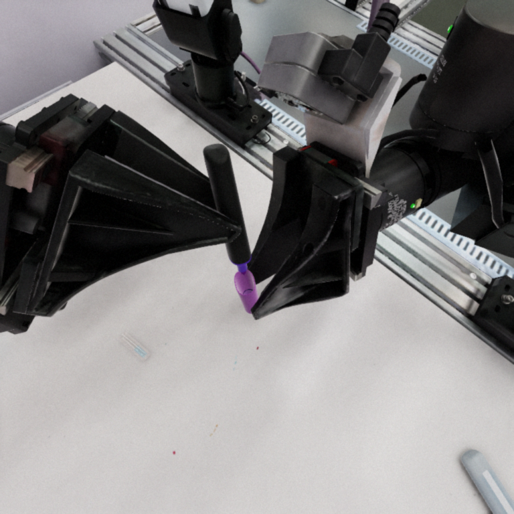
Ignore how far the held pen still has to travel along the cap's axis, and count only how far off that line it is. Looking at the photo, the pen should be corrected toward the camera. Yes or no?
Yes

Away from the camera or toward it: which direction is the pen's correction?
Toward the camera.

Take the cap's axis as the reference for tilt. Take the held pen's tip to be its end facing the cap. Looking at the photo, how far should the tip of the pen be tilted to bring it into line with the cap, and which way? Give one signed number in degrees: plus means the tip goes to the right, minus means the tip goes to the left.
3°
